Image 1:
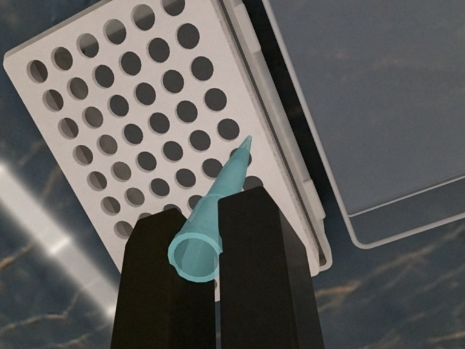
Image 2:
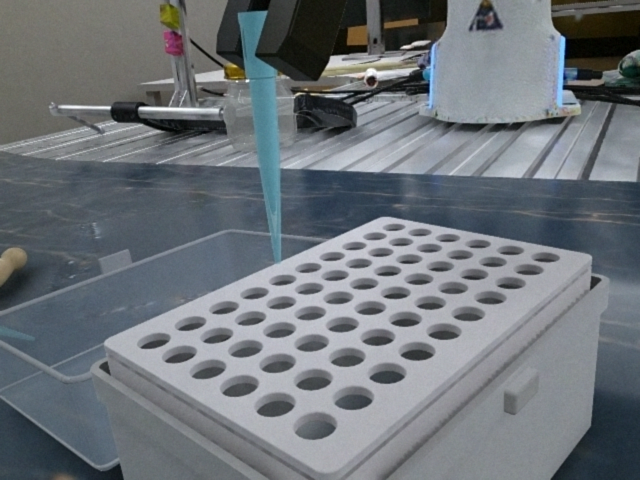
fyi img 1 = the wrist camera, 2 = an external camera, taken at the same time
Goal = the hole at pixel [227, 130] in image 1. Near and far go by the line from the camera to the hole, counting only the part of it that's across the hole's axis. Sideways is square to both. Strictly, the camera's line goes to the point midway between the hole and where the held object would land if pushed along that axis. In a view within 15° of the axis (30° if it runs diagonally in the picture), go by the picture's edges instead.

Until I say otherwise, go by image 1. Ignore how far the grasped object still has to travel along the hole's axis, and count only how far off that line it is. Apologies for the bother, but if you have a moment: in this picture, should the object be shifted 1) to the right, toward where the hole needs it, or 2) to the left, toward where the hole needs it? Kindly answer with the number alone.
2
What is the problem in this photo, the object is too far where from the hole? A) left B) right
B
